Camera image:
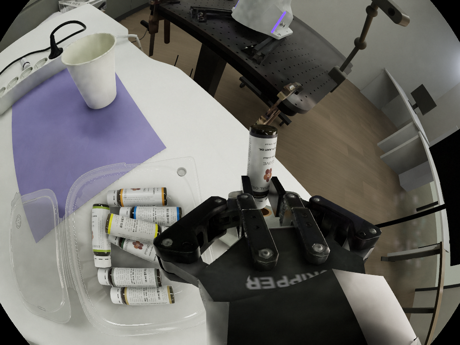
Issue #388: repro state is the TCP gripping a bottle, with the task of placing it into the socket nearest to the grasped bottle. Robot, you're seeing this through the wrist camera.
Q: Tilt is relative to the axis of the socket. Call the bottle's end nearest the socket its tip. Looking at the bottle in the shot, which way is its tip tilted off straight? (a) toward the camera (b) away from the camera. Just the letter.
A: b
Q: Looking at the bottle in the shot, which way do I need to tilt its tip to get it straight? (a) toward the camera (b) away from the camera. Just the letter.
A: a
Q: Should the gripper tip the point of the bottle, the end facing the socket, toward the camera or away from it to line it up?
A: Toward the camera
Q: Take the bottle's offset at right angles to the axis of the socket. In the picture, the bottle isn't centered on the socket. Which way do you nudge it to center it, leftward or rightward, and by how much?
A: Rightward, 3.1 mm
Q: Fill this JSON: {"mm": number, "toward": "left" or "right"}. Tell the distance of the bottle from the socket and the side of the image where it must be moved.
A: {"mm": 3.1, "toward": "right"}
